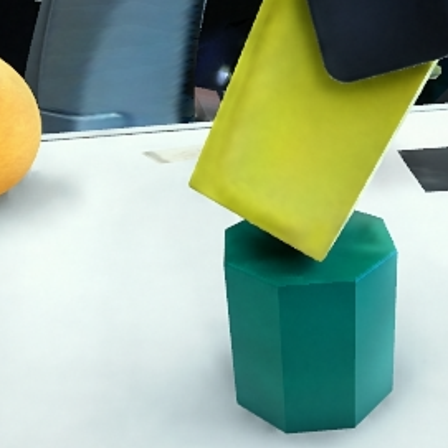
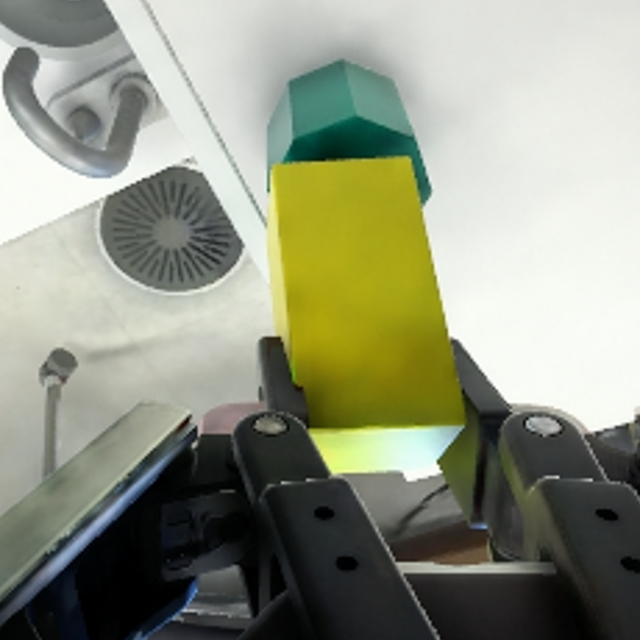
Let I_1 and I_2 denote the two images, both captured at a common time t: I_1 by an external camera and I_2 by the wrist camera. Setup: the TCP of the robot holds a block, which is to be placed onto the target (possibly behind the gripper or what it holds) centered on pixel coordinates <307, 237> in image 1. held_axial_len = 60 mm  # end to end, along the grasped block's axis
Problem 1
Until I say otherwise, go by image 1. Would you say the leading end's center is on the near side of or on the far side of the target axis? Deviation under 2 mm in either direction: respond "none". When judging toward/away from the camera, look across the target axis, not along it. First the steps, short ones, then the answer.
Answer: Image 1: leading end at [277, 199], target at [307, 237]
Image 2: leading end at [332, 198], target at [349, 193]
Let g be the gap along the axis, d the offset away from image 1's camera, and s the offset to the right in image 1
s ≈ -6.3 mm
In image 1 it looks 8.2 mm out along the axis: 0.88 g + 0.47 d + 0.01 s = 8.2
In image 2 it looks -3.9 mm across the axis (right is positive): 1.0 d + 0.09 s = -3.9
Solving: g = 11.2 mm, d = -3.3 mm
Final answer: Near side
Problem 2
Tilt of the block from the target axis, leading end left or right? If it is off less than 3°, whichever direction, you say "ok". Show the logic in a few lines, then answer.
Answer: Leading end at [277, 199]
20 mm back along its center line: [317, 117]
If it were straight, that would be at [272, 107]
The difference has a component of 44.4 px right
At about 5.09 px/mm, that's 44.4 / 5.09 = 8.7 mm
Its back end leans asin(8.7 / 20) = 26° that way, so its leading end points left
Final answer: Left
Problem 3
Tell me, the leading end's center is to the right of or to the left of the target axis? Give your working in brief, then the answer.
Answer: Leading end at [277, 199], target at [307, 237]
Gap along the axis ≈ 11.2 mm
Pushed straight on, it lands at [279, 246]
Its miss has a component of 28.5 px left
Scale that way ≈ 4.56 px/mm
Offset = 28.5 / 4.56 = 6.3 mm
Final answer: Left
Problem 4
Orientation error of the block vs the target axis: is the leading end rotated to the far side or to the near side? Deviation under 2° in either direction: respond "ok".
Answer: Far side
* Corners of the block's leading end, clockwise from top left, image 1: [185, 187], [242, 147], [354, 210], [320, 264]
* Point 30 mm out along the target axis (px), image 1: [303, 107]
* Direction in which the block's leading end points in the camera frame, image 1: [-0.40, 0.80, 0.44]
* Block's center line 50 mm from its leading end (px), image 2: [363, 404]
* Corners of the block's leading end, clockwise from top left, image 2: [271, 162], [411, 154], [386, 230], [265, 237]
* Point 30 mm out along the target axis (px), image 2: [362, 261]
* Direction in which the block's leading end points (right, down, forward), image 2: [-0.03, -0.88, 0.48]
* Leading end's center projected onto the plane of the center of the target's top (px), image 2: [329, 176]
